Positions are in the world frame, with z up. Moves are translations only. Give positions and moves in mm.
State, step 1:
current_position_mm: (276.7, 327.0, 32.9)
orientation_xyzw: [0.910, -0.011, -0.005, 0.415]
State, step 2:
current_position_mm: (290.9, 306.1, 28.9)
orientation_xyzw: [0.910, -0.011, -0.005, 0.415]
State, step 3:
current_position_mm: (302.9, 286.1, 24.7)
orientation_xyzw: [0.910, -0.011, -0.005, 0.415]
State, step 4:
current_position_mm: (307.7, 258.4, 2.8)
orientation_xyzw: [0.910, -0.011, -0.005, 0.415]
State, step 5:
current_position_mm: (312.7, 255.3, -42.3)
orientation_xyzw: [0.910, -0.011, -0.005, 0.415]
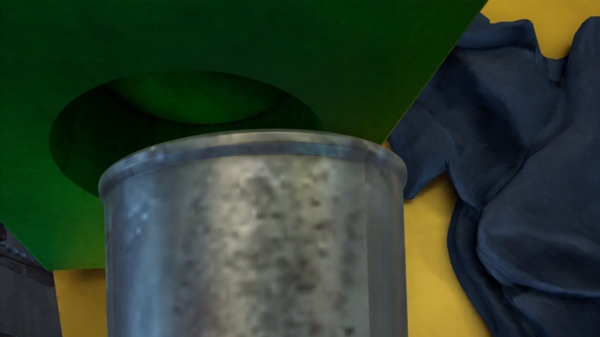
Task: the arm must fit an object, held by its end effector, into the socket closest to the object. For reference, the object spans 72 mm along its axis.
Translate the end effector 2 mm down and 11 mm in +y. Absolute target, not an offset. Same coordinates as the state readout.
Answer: (312.7, 266.3, -44.3)
